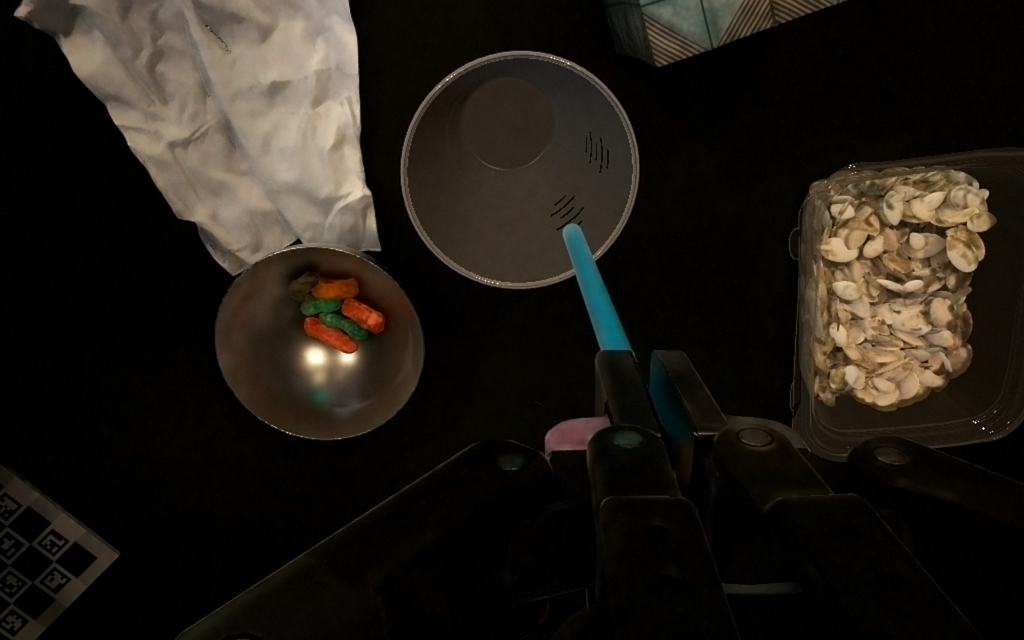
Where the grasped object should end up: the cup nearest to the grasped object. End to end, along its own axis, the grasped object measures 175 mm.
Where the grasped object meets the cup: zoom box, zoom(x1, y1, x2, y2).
zoom(360, 0, 840, 480)
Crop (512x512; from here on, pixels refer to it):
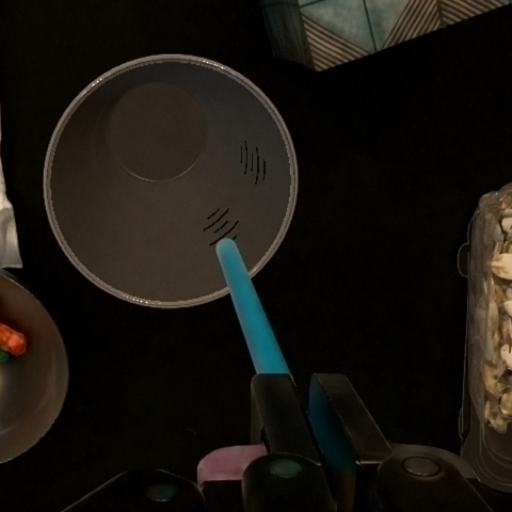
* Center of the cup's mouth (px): (171, 187)
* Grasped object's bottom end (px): (225, 247)
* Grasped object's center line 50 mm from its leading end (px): (242, 291)
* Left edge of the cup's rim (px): (48, 188)
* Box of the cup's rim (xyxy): [49, 61, 292, 303]
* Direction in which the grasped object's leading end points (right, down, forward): [-0.03, -0.36, 0.93]
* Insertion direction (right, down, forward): [-0.03, -0.34, 0.94]

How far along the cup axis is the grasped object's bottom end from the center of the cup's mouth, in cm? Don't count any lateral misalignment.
Can't tell exactly from nearly end-on: probably 1.00 to 4.50 cm. A look from the side would help.
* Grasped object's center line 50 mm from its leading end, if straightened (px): (243, 288)
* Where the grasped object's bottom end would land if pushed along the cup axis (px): (215, 222)

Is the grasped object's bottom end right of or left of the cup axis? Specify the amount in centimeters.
Right, 1.73 cm

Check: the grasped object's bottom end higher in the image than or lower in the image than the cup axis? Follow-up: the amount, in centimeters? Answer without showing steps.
Lower, 1.35 cm

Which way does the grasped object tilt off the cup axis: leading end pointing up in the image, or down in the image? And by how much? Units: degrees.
Up, 1°
